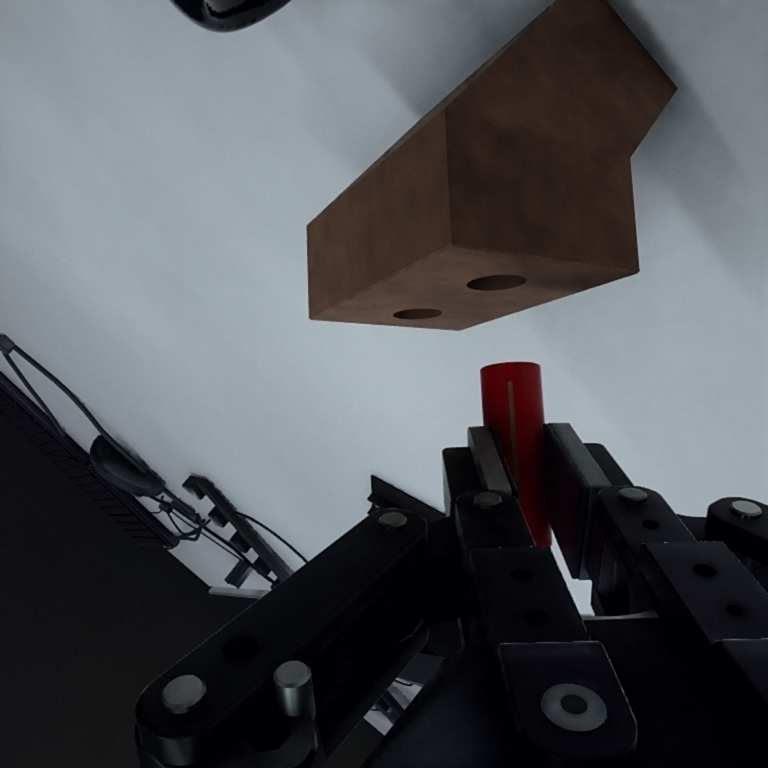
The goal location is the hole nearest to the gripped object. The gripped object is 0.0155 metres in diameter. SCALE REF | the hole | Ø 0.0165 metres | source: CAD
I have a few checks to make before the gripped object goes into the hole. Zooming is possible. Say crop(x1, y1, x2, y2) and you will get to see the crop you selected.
crop(270, 140, 690, 560)
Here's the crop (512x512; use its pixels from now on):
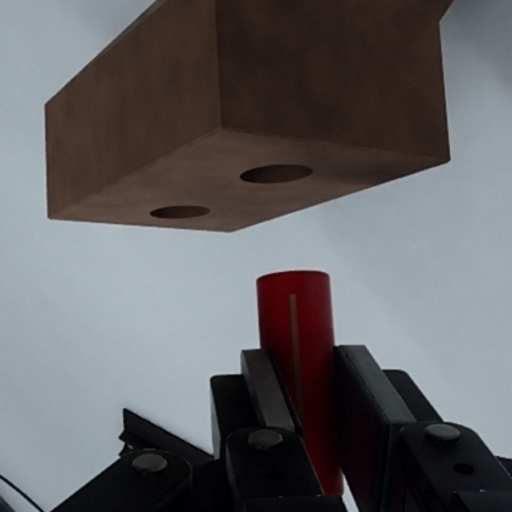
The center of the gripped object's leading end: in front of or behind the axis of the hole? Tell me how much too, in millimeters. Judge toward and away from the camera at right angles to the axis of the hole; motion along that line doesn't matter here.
10.5 mm in front
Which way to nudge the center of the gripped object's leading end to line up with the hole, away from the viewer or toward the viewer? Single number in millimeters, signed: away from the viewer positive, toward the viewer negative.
10.5
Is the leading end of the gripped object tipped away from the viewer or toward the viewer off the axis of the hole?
Away
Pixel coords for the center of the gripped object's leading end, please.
(292, 277)
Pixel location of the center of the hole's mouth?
(276, 174)
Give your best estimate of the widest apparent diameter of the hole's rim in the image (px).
73
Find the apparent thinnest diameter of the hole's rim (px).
18
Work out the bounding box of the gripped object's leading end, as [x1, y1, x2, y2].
[255, 269, 329, 284]
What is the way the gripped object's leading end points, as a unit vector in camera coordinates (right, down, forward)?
[-0.03, -0.98, 0.17]
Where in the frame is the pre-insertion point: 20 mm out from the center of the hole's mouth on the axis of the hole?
(281, 260)
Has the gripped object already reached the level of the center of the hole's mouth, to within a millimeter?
No
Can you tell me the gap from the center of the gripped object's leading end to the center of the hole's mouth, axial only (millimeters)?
25.2
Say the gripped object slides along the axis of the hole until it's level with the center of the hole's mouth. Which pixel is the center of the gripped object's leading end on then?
(285, 161)
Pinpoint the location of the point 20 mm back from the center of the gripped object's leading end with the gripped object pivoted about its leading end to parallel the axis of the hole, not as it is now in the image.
(298, 372)
